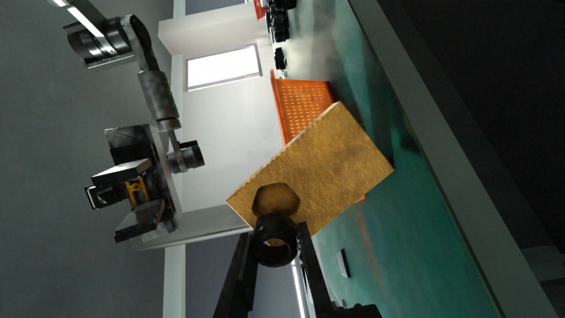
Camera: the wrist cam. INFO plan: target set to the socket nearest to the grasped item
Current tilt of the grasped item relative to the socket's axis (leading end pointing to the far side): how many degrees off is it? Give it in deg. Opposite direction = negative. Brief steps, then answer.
Leading end at (275, 230)
20 mm back along its center line: (274, 245)
If it were straight, that would be at (274, 243)
The difference has a component of 2.1 px to the far side
At about 1.13 px/mm, that's 2.1 / 1.13 = 1.9 mm
Its back end leans asin(1.9 / 20) = 5° that way, so its leading end points to the near side
Final answer: -5

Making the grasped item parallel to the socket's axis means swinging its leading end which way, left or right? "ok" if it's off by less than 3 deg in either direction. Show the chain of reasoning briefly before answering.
Leading end at (275, 230)
20 mm back along its center line: (274, 245)
If it were straight, that would be at (274, 243)
The difference has a component of 0.0 px left
At about 1.25 px/mm, that's 0.0 / 1.25 = 0.0 mm
Its back end leans asin(0.0 / 20) = 0° that way
Final answer: ok

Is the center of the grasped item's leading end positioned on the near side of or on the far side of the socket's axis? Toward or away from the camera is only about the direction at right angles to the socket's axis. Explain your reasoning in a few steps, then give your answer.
Leading end at (275, 230), socket at (276, 205)
Gap along the axis ≈ 9.1 mm
Pushed straight in, it lands at (275, 225)
Its miss has a component of 20.1 px to the far side
Scale that way ≈ 1.0 px/mm
Offset = 20.1 / 1.0 = 20.1 mm
Final answer: Far side
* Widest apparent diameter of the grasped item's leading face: 42 px
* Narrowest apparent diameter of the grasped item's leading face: 37 px
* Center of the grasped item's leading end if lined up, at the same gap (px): (276, 209)
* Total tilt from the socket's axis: 5 deg
